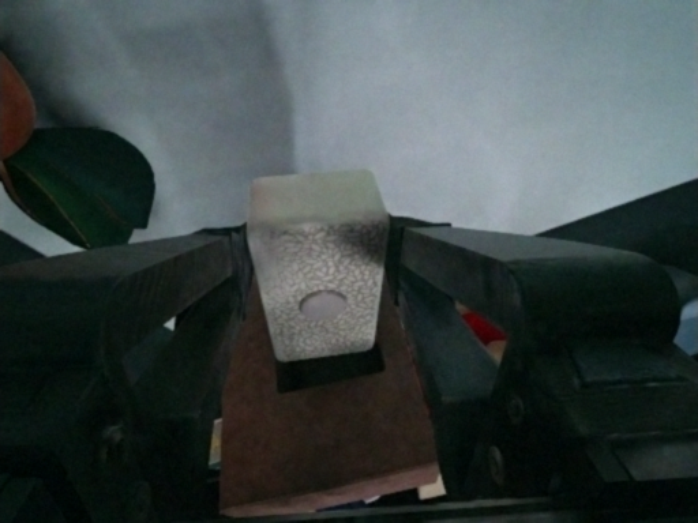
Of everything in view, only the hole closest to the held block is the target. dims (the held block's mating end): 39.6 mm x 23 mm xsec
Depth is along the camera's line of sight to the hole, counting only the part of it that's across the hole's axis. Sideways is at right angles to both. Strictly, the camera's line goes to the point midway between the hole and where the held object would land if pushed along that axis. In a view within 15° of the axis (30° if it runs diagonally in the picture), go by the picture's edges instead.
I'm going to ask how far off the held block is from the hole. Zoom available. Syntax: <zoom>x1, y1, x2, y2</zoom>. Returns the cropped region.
<zoom>190, 120, 470, 400</zoom>
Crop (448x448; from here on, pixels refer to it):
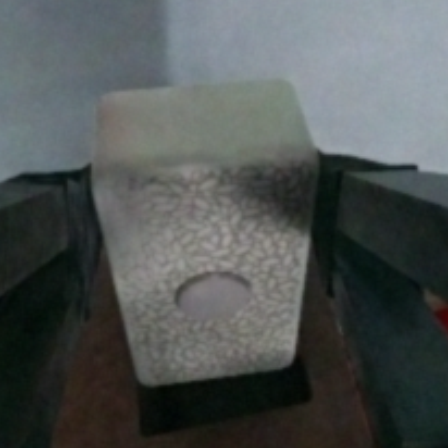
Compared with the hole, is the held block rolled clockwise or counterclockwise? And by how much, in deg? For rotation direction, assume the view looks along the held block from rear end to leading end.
1° clockwise
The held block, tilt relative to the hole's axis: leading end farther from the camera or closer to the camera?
closer
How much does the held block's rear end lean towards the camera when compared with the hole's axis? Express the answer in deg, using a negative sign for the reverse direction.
-2
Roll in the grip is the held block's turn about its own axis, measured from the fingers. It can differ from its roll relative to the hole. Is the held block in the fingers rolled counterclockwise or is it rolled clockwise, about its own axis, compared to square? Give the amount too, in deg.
5° counterclockwise
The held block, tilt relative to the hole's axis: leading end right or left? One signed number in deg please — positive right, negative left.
-8
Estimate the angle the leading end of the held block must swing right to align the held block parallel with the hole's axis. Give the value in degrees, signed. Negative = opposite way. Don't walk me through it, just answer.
+8
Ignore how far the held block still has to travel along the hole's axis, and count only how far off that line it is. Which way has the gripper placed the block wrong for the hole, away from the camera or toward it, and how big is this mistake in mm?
Away from the camera, 6 mm.
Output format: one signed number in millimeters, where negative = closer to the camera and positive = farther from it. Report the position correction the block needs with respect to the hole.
-6
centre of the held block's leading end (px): [212, 340]
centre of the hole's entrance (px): [219, 368]
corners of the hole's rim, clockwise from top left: [134, 339], [290, 305], [314, 400], [140, 438]
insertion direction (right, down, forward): [0.12, 0.60, 0.79]
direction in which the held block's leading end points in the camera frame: [0.00, 0.67, 0.74]
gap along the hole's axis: 6 mm
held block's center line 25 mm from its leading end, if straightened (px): [193, 291]
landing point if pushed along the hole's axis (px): [216, 349]
